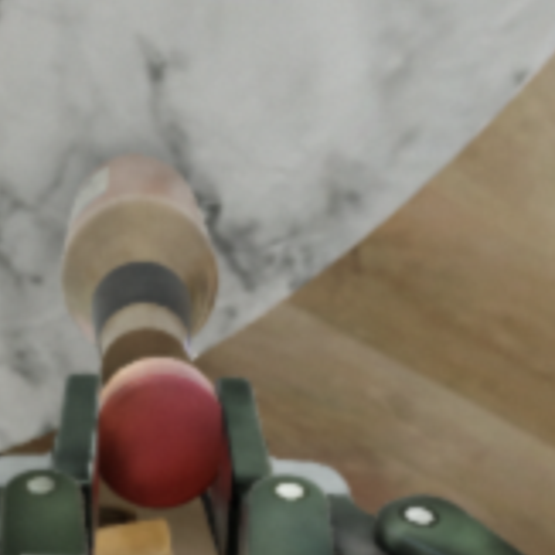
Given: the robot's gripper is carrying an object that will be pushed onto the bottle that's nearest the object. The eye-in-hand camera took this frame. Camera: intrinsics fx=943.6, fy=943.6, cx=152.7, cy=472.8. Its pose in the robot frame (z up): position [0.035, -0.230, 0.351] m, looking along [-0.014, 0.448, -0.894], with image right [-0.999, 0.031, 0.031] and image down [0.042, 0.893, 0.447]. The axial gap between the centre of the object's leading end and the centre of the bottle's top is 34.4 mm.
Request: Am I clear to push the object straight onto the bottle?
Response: No. Tilt the object's back end 9.3 degrees away from the camera, pivoting on its leading end. Move the object 2 mm left and 2 mm away from the camera. Then guide it straight on.

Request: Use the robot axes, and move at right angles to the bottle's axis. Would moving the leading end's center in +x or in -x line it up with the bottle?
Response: +x

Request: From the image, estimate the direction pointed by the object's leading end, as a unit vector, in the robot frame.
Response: [0.02, 0.16, -0.99]

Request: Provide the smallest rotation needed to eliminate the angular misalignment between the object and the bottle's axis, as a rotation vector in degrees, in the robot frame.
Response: [-9, 1, 0]

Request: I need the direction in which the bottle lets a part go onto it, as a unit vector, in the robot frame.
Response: [0.00, 0.00, -1.00]

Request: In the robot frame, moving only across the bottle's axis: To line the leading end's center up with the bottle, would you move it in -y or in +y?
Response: +y

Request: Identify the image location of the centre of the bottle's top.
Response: (146, 371)

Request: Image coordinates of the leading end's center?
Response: (157, 420)

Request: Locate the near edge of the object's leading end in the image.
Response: (152, 357)

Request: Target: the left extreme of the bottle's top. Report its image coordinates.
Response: (99, 375)

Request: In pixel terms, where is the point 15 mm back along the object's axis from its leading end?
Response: (161, 440)

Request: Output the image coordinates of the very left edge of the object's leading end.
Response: (94, 425)

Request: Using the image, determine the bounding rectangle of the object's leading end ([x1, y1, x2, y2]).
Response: [94, 357, 220, 480]

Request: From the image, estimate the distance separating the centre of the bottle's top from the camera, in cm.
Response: 21.9 cm

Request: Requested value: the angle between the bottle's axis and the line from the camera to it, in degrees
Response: 20.5 degrees

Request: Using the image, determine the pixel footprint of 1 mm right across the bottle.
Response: 4.3

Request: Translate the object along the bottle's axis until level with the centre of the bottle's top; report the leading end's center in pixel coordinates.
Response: (152, 360)

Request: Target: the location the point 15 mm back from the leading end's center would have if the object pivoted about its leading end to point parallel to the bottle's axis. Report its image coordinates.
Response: (160, 452)
